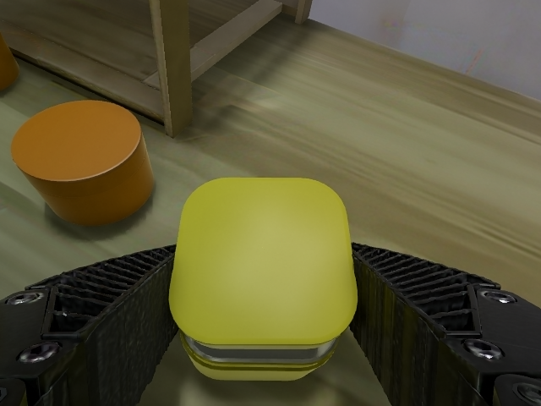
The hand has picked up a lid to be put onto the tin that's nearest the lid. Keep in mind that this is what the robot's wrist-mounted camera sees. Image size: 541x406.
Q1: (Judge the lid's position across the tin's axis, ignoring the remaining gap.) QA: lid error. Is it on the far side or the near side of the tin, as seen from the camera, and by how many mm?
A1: Far side, 4.0 mm
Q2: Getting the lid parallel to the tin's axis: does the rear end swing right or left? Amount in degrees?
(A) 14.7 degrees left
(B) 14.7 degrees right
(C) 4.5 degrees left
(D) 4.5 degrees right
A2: D
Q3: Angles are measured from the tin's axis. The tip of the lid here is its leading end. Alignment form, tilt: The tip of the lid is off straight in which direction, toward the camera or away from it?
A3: The tip is off straight by 7.1° away from the camera.
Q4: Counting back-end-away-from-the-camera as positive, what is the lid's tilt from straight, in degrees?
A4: -7.1 degrees
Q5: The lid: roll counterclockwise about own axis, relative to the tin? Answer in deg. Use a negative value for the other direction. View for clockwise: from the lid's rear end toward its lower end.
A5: -0.2
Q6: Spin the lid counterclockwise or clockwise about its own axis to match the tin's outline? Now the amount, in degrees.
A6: Counterclockwise, 0.2 degrees
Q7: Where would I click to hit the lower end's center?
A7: (264, 261)
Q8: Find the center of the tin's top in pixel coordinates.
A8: (263, 281)
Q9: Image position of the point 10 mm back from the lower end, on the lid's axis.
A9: (264, 250)
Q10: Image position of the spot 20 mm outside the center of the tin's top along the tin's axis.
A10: (269, 256)
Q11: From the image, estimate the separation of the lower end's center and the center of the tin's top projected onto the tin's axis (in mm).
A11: 7.7 mm
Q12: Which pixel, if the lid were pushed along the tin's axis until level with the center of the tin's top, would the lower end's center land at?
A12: (262, 270)
